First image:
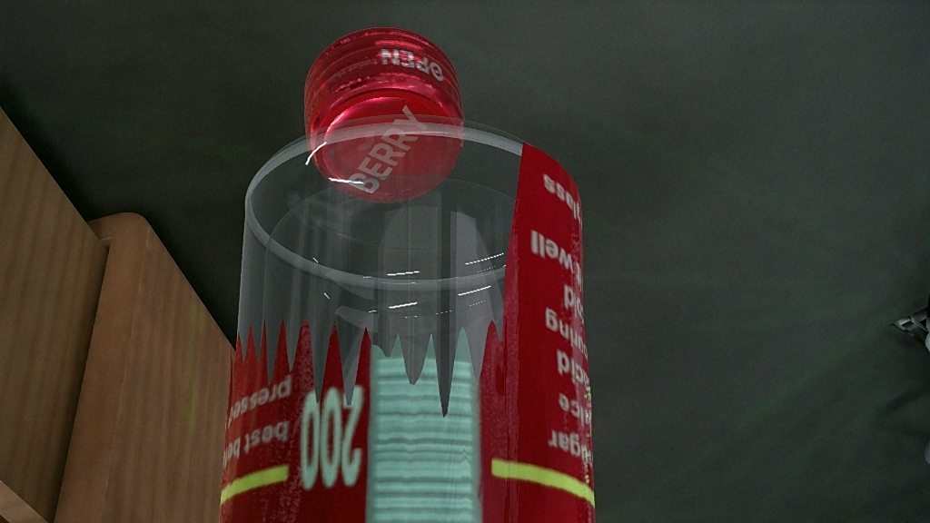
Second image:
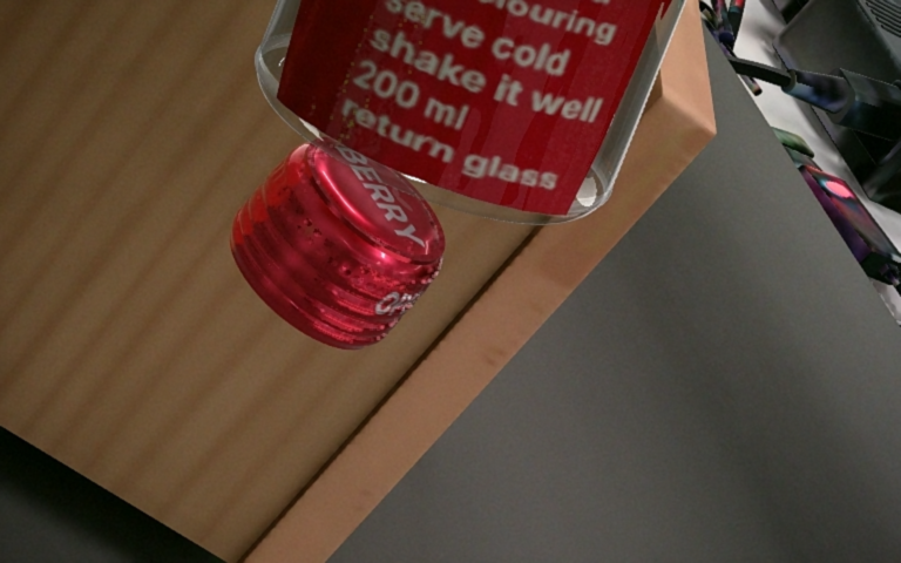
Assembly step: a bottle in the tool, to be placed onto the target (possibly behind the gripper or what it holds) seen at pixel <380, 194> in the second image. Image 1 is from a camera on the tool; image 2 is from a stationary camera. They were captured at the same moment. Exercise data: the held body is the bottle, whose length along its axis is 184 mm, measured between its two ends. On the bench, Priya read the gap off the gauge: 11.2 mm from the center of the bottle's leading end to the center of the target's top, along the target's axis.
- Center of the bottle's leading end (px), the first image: (413, 194)
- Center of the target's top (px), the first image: (387, 152)
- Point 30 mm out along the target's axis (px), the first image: (398, 279)
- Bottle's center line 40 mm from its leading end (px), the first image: (409, 429)
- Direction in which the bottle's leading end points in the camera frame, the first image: [-0.01, -0.90, 0.44]
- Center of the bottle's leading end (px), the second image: (423, 148)
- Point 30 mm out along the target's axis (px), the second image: (510, 44)
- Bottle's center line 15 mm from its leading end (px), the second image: (462, 52)
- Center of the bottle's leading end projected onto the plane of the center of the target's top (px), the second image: (376, 203)
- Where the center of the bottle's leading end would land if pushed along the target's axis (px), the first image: (409, 150)
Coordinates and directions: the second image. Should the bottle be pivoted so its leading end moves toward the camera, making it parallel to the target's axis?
No
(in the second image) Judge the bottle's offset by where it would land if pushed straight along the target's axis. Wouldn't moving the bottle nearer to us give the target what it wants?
No
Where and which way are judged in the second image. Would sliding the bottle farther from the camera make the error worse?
No
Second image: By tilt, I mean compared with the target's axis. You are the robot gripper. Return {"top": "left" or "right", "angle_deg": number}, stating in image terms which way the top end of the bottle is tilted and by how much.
{"top": "left", "angle_deg": 18}
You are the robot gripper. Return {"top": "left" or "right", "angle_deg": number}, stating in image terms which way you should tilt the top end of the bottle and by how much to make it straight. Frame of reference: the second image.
{"top": "right", "angle_deg": 18}
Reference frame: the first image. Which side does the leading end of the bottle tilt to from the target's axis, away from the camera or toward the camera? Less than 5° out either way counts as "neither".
Toward
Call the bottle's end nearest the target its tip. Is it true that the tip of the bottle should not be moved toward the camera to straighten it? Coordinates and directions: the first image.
Yes
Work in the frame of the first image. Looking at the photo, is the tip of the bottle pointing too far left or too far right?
It's pointing too far right.
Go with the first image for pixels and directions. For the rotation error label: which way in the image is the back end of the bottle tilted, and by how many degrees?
Left, 6°
